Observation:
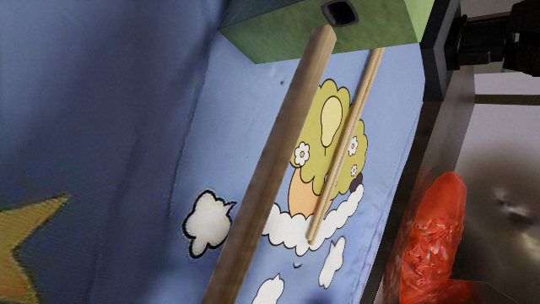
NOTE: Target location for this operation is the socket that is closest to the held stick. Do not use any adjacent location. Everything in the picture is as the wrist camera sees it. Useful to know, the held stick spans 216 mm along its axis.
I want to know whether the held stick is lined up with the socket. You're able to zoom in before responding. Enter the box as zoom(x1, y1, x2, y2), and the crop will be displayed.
zoom(270, 0, 410, 140)
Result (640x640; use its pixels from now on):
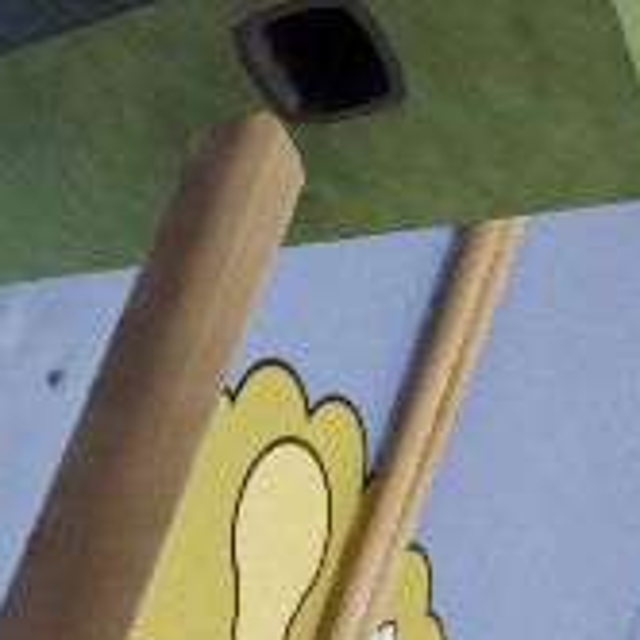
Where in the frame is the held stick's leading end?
(253, 145)
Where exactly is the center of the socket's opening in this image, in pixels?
(318, 64)
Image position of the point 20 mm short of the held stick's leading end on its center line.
(153, 399)
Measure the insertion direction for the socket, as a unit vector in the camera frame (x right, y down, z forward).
[0.37, -0.92, 0.15]
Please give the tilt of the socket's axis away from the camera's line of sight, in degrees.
50.0
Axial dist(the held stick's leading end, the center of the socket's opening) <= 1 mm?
No
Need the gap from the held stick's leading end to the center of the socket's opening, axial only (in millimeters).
9.9
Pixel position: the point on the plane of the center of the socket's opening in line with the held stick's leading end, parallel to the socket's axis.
(304, 21)
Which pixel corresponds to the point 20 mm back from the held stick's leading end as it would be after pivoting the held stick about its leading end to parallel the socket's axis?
(145, 413)
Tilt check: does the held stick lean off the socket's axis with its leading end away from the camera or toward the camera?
Away
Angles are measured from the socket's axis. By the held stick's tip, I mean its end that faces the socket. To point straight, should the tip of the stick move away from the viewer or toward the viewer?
toward
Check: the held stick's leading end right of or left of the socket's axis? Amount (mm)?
2.0 mm left
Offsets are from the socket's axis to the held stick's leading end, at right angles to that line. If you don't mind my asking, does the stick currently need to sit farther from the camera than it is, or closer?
farther
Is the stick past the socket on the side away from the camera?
No
